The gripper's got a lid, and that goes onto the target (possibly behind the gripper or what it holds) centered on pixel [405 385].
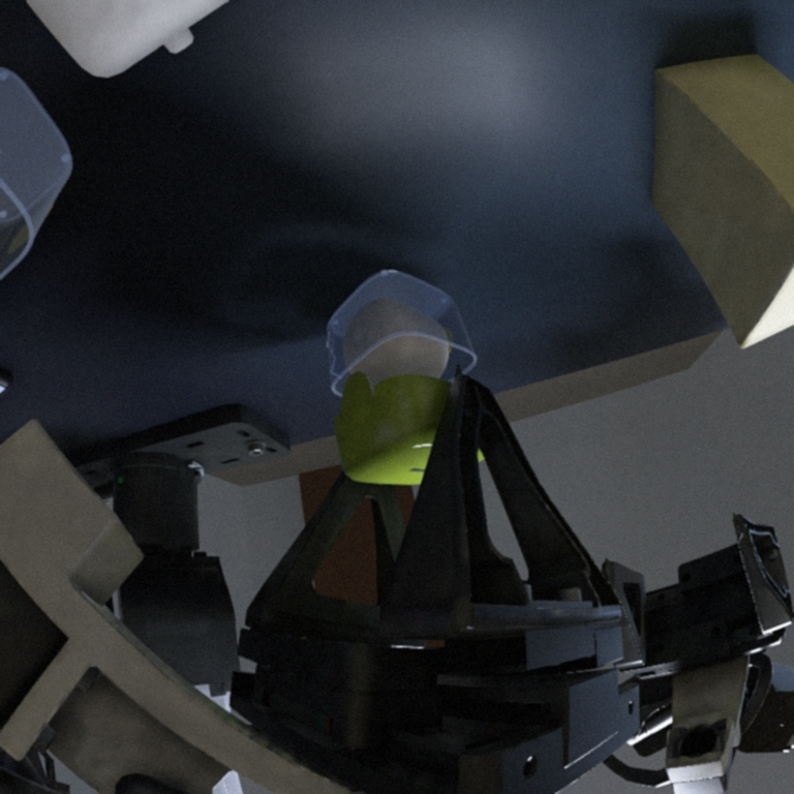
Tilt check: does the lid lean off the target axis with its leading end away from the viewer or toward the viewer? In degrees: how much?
away, 1.6°
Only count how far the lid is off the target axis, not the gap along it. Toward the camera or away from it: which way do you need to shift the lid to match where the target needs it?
Away
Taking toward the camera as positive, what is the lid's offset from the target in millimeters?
3.8 mm
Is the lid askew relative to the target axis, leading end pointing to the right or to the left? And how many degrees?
right, 1.6°
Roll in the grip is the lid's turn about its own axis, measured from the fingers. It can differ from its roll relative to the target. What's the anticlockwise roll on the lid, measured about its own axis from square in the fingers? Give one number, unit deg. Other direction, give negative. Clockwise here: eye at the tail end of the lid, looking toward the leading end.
+0.7
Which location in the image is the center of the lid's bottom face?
(405, 387)
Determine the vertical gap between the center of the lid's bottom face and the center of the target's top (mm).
2.8 mm
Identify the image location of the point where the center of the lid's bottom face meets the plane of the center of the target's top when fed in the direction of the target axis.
(404, 380)
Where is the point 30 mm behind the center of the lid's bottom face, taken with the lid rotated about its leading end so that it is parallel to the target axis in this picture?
(424, 468)
